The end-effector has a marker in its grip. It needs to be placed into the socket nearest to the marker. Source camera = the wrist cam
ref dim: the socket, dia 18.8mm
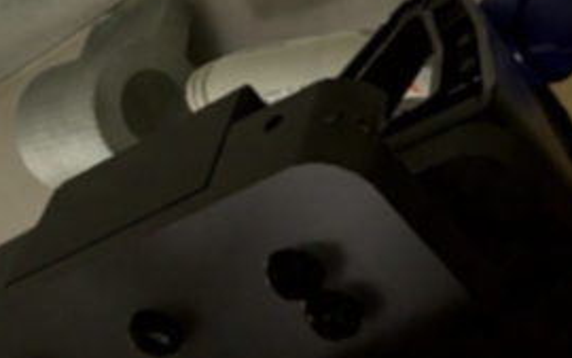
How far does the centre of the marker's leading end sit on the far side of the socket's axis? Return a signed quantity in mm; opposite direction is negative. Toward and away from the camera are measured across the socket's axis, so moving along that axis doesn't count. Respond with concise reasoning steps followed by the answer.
Leading end at [208, 93], socket at [152, 106]
Gap along the axis ≈ 16.4 mm
Pushed straight in, it lands at [168, 103]
Its miss has a component of 16.2 px to the far side
Scale that way ≈ 3.3 px/mm
Offset = 16.2 / 3.3 = 4.9 mm
Answer: 4.9
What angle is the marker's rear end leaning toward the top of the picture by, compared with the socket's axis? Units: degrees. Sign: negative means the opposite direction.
-2
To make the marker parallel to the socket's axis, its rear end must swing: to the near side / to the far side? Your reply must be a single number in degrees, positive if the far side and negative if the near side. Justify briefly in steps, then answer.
Leading end at [208, 93]
50 mm back along its center line: [342, 68]
If it were straight, that would be at [353, 56]
The difference has a component of 13.0 px to the near side
At about 3.42 px/mm, that's 13.0 / 3.42 = 3.8 mm
Its rear end leans asin(3.8 / 50) = 4° that way, so its leading end points to the far side
Answer: 4
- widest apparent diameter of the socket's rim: 77 px
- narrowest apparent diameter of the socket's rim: 62 px
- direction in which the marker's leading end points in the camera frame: [-0.59, 0.20, 0.78]
